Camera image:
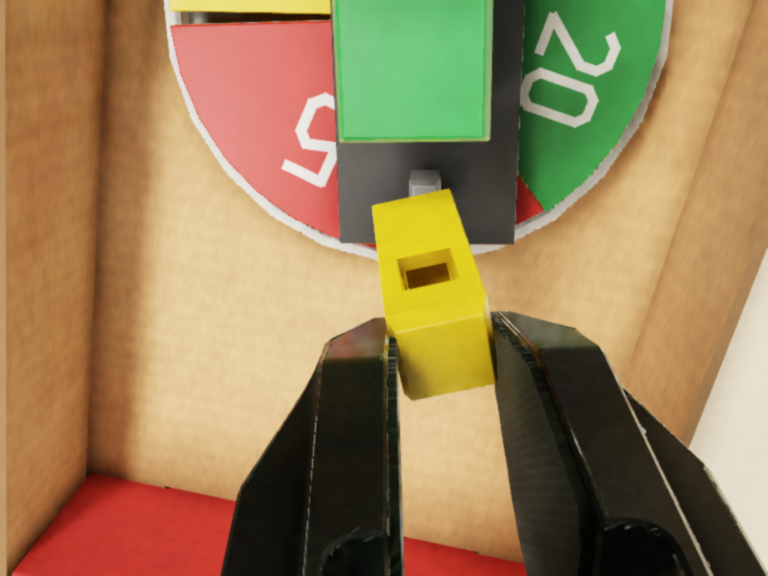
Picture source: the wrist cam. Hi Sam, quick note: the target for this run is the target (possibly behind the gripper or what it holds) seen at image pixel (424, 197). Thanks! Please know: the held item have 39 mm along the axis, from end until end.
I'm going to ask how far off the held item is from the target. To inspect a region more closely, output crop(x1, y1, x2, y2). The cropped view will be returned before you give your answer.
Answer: crop(320, 110, 540, 330)
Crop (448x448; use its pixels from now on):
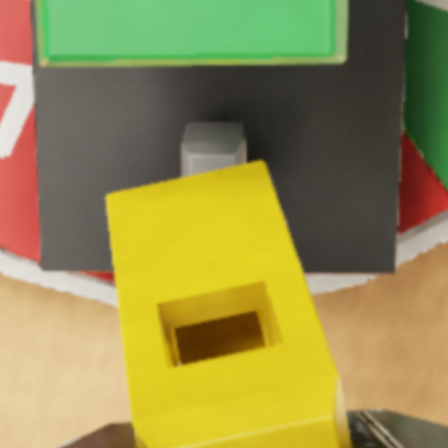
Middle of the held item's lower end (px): (199, 246)
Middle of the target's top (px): (212, 178)
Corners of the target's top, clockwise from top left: (183, 150), (240, 150), (240, 205), (184, 205)
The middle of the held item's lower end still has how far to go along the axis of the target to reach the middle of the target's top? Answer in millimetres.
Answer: Unclear from nearly end-on: probably 17 to 34 mm. A side view would settle it.
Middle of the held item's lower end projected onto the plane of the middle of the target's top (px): (209, 182)
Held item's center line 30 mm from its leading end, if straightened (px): (179, 368)
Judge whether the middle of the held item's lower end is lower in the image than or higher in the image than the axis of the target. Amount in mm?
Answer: Lower, 0.4 mm
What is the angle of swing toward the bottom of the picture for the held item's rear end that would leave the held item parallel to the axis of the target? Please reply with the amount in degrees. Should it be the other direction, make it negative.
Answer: -10
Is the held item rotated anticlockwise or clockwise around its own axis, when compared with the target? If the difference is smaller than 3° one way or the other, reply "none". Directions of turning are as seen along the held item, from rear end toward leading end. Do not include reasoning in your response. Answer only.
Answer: Anticlockwise
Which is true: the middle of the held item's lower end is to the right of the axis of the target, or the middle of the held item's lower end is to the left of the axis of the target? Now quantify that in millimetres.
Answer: Left, 0.2 mm
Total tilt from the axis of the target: 13°
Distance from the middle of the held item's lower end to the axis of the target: 0.5 mm
